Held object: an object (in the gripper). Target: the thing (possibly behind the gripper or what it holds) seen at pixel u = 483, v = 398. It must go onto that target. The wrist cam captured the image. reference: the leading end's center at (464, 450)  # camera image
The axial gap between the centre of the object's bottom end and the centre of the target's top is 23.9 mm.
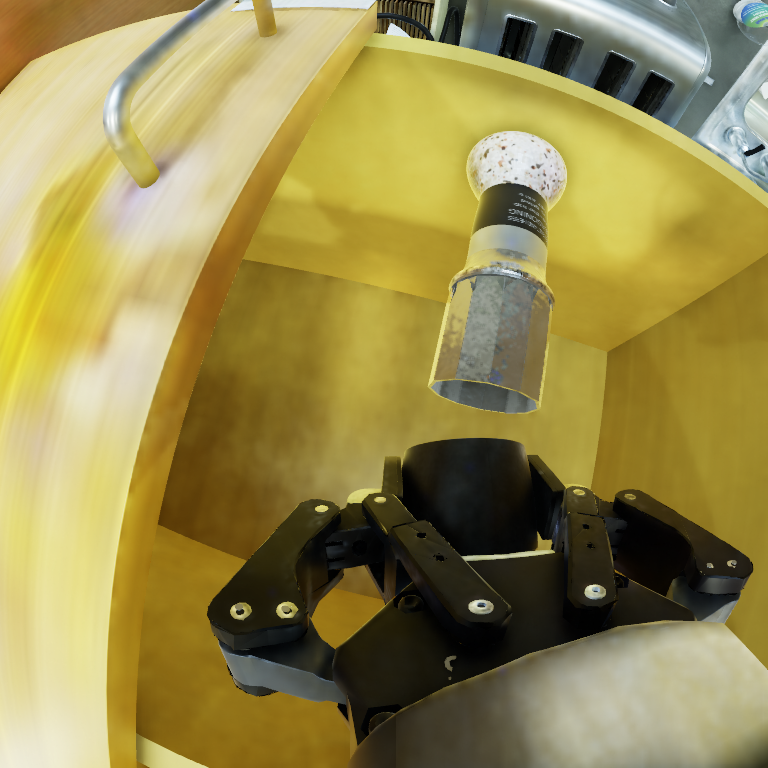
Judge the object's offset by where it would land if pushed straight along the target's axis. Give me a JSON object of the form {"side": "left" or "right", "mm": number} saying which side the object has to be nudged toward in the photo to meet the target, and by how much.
{"side": "right", "mm": 3.4}
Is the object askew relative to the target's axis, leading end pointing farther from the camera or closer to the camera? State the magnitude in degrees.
farther, 4.8 deg
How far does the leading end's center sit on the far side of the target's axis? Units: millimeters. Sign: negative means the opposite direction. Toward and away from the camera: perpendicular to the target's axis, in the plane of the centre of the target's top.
-0.8
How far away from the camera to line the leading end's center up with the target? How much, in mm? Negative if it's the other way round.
0.8
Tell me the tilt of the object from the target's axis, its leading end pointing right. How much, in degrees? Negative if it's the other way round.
-14.6
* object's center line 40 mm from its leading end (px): (466, 545)
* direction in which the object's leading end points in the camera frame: [0.01, -0.94, 0.35]
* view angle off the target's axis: 76.1 deg
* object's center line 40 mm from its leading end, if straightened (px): (442, 542)
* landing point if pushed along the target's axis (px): (476, 396)
